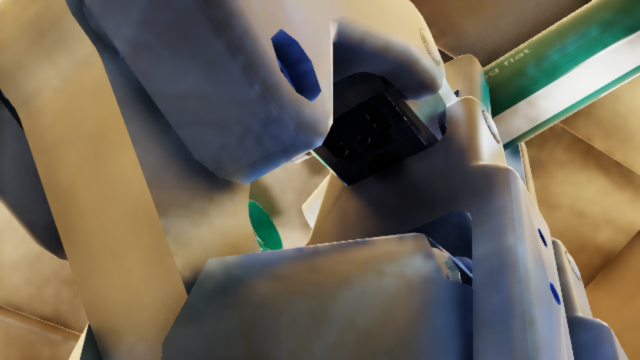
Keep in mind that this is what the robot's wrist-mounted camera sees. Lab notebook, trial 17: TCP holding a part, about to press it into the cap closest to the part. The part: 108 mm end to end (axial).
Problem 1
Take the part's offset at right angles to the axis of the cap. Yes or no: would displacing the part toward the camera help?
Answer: No
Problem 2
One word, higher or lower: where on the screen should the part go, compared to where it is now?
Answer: higher
